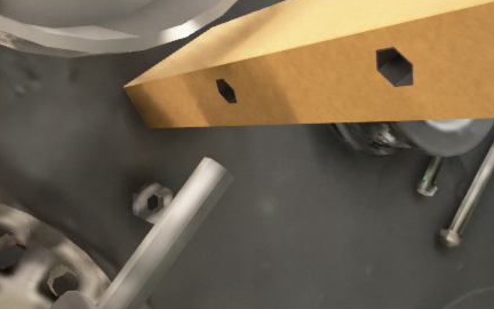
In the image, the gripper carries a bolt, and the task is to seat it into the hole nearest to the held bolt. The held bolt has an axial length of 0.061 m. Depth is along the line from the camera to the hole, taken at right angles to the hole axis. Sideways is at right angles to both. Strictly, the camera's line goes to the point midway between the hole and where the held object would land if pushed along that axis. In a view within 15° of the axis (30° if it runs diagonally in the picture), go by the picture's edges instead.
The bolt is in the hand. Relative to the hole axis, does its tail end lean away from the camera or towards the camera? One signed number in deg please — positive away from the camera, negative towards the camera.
11
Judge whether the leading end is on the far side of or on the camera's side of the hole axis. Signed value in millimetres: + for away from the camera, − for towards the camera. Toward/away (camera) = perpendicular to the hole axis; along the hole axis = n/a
2.1
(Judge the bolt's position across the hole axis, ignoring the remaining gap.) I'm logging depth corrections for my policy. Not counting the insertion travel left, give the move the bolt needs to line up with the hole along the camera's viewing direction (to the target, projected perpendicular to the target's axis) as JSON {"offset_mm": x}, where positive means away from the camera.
{"offset_mm": -2.1}
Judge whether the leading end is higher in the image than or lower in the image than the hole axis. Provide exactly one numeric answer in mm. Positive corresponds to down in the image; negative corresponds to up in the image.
-4.5
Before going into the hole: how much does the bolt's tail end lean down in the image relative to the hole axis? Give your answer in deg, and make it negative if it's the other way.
16
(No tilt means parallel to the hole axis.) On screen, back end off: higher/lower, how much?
Lower, 16°
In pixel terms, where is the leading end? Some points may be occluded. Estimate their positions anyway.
(219, 167)
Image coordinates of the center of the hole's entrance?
(394, 67)
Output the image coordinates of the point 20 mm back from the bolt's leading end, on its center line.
(138, 278)
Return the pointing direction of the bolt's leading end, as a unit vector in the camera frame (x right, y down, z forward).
[0.60, -0.78, 0.16]
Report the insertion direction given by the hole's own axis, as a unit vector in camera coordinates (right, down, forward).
[0.78, -0.55, 0.31]
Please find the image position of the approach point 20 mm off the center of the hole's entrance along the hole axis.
(308, 136)
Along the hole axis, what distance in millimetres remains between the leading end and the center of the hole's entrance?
33.6 mm
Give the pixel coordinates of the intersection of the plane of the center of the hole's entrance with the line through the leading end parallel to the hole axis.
(369, 51)
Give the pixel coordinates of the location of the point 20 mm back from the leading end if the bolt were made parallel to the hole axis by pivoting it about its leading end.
(111, 250)
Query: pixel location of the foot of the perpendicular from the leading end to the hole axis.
(242, 188)
